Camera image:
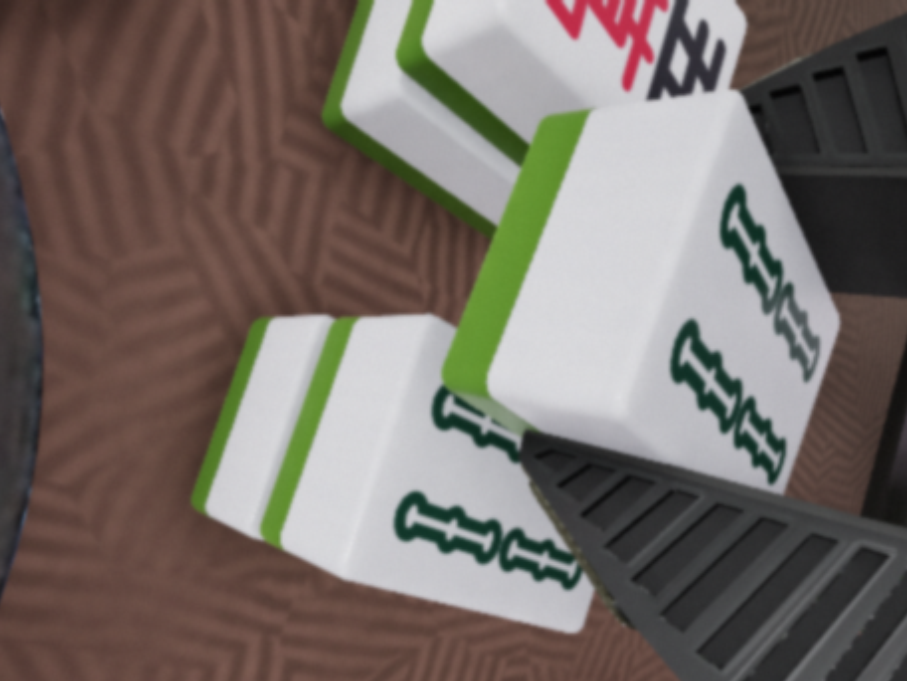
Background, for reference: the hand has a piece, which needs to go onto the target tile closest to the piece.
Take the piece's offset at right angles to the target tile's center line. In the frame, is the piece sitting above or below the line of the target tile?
Above
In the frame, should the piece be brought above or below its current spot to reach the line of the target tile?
Below
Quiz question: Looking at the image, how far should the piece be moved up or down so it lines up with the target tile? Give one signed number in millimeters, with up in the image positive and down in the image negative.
-23.5 mm
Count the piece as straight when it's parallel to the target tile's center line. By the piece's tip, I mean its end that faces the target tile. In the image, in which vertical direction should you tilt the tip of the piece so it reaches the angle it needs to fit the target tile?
Down
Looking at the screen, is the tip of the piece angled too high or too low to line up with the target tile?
Too high
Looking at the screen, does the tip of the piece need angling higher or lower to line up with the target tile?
Lower
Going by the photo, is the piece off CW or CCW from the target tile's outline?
It's off 2.9° CW.
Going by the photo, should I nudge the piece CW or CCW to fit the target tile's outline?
Nudge it 2.9° CCW.
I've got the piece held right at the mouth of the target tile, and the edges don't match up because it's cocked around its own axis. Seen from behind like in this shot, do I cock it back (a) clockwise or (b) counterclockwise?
b
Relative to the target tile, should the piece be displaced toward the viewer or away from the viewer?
Toward the viewer
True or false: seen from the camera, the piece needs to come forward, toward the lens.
True
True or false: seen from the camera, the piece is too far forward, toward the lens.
False
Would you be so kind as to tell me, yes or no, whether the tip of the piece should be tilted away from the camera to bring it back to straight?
Yes
